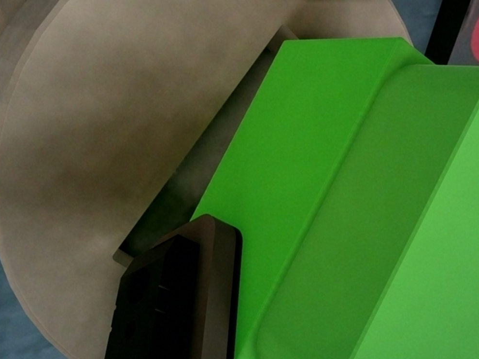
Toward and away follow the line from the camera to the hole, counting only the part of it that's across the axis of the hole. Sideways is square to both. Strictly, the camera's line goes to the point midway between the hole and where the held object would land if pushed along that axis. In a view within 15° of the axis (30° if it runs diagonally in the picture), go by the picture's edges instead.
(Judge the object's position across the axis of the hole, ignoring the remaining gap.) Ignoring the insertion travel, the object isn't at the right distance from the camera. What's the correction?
Bring it closer to the camera.

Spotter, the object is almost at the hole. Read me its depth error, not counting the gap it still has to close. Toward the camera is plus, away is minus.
-0.6 mm

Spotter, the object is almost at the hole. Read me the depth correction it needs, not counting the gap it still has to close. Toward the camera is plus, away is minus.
+0.6 mm

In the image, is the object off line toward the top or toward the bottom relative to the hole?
Toward the bottom

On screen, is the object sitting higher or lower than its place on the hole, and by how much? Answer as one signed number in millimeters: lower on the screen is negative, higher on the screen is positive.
-0.7 mm

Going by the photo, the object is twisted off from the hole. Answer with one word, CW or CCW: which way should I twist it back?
CW

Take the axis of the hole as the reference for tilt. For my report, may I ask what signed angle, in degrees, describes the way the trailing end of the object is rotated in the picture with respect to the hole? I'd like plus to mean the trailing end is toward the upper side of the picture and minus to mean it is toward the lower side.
+3°

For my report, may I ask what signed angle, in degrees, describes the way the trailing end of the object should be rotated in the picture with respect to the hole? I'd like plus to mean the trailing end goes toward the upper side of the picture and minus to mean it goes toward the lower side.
-3°

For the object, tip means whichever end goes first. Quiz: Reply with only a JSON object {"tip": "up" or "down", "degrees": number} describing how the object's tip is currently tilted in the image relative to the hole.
{"tip": "down", "degrees": 3}
